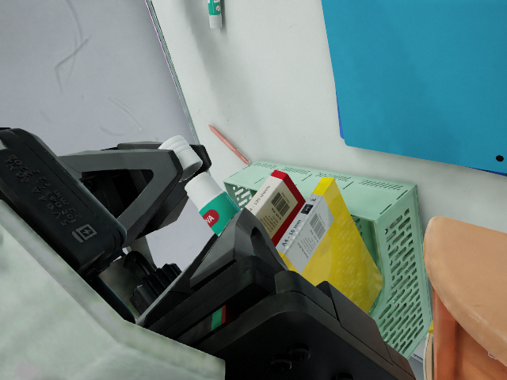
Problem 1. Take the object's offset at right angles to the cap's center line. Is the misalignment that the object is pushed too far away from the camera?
No
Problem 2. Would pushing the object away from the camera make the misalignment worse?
No
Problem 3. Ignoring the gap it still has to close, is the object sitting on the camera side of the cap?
Yes
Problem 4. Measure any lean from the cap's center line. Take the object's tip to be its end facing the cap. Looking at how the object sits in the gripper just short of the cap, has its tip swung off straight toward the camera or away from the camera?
Its tip has swung 3.7° toward the camera.
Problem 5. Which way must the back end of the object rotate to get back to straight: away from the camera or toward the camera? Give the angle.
Toward the camera, 3.7°
